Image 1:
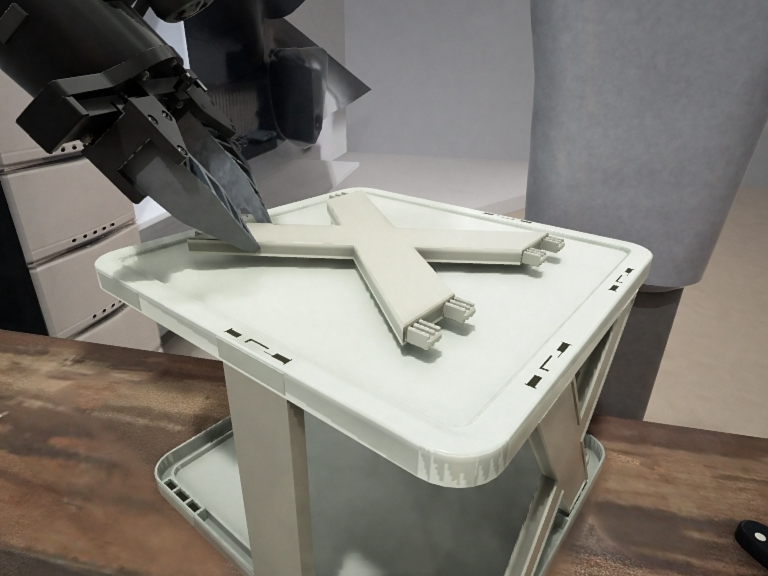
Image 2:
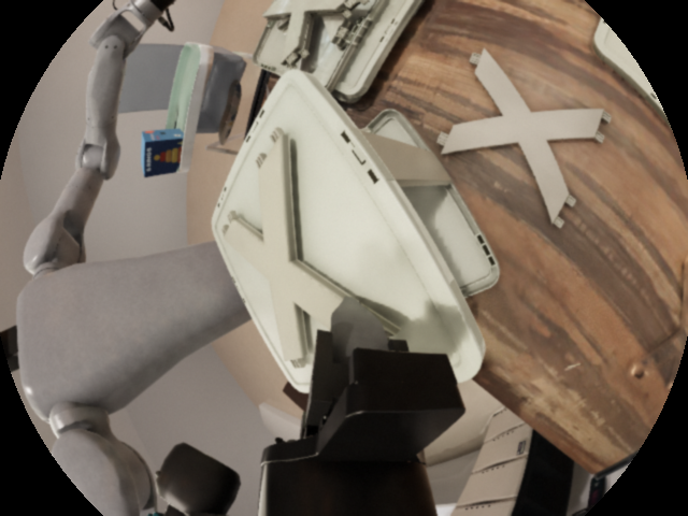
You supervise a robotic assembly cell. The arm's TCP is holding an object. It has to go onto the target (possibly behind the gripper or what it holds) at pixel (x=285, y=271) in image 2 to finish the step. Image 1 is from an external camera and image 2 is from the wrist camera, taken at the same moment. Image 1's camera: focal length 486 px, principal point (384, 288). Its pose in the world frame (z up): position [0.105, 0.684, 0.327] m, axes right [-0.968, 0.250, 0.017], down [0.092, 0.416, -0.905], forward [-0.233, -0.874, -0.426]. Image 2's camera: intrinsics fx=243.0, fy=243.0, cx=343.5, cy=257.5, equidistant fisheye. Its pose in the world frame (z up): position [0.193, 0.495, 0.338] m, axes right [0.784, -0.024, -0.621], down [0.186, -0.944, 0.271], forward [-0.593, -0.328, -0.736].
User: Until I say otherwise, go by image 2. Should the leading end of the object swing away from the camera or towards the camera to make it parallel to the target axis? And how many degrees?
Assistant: 0°

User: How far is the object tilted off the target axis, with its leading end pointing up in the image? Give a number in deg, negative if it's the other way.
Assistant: -1

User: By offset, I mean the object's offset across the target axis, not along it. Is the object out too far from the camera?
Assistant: No

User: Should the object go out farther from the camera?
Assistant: Yes

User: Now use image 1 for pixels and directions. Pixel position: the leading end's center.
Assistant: (375, 249)

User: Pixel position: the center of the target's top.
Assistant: (386, 252)

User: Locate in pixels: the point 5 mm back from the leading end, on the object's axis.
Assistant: (375, 241)

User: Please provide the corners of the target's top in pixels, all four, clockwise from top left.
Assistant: (80, 258), (358, 184), (660, 247), (479, 476)

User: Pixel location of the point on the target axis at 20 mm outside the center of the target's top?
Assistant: (387, 221)

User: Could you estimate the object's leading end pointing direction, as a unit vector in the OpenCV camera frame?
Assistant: [-0.02, 0.90, 0.43]

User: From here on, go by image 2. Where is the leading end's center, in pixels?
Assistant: (286, 269)

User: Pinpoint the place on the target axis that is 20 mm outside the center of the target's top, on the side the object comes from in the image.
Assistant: (266, 278)

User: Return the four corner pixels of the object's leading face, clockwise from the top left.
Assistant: (284, 126), (409, 342), (295, 365), (226, 229)

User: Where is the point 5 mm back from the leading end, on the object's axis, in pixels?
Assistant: (281, 271)

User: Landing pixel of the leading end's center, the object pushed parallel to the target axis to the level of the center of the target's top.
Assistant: (290, 267)

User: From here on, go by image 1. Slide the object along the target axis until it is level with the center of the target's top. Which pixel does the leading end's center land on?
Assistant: (375, 257)

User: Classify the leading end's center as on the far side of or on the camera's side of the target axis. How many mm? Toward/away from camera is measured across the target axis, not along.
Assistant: camera's side, 7.5 mm

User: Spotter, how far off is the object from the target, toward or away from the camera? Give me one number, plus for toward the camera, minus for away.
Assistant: +7.5 mm

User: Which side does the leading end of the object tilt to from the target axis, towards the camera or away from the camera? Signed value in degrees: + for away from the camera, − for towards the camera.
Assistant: 0
